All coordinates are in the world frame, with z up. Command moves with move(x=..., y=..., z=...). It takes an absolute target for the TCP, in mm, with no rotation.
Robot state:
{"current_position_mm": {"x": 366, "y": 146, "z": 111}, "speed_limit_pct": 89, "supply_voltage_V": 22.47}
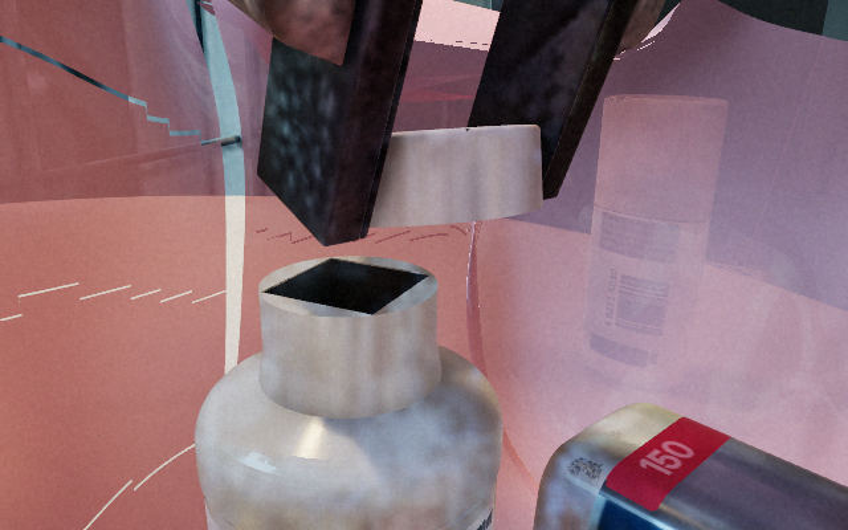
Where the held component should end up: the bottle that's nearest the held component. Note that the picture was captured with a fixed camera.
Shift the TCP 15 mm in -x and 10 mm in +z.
move(x=351, y=146, z=121)
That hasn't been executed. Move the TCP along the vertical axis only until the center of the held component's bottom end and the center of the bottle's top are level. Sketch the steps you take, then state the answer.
Now at {"x": 366, "y": 146, "z": 111}
Move by {"x": 0, "y": 0, "z": -12}
x: 366 + 0 = 366
y: 146 + 0 = 146
z: 111 - 12 = 99
=> move(x=366, y=146, z=99)
